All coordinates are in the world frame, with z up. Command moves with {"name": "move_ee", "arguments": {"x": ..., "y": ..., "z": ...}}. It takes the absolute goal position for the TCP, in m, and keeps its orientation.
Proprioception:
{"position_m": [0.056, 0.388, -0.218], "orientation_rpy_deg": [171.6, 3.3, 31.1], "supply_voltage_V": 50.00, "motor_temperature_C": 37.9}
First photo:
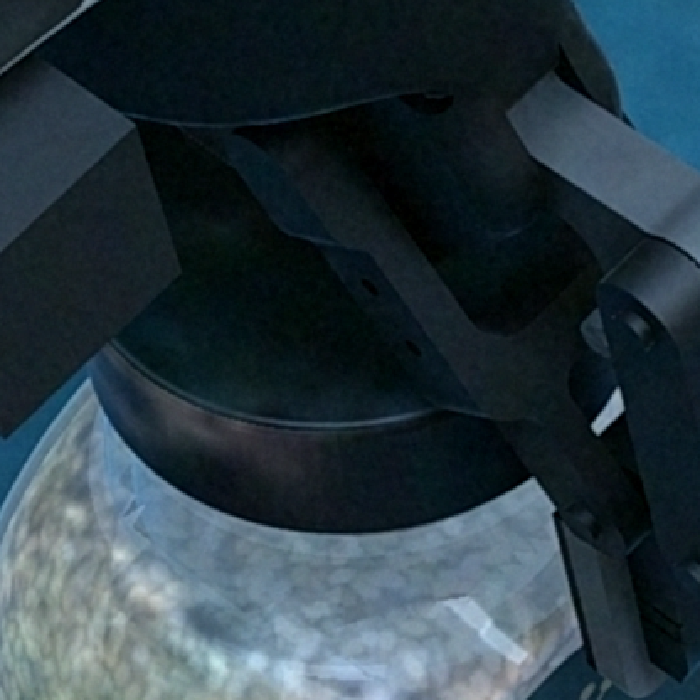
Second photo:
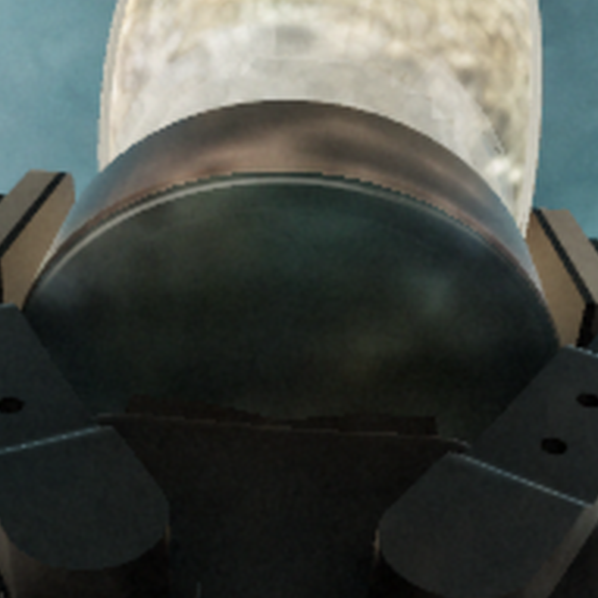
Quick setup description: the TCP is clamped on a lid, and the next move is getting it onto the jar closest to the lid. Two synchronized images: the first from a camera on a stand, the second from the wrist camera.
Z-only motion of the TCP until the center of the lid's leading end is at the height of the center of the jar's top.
{"name": "move_ee", "arguments": {"x": 0.056, "y": 0.388, "z": -0.224}}
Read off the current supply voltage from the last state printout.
50.00 V
